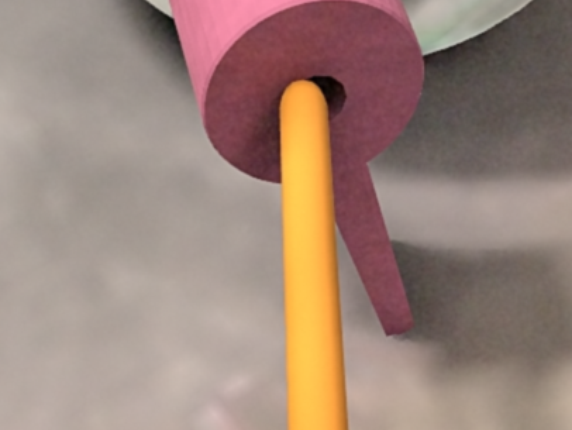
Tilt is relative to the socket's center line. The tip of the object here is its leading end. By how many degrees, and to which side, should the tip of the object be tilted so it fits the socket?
11° to the left

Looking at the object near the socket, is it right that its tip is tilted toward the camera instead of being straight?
No

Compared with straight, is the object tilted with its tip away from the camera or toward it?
It's tilted with its tip away from the camera.

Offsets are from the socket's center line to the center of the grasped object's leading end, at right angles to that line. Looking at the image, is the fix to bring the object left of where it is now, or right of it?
The fix is to bring it right.

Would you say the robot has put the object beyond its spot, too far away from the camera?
No
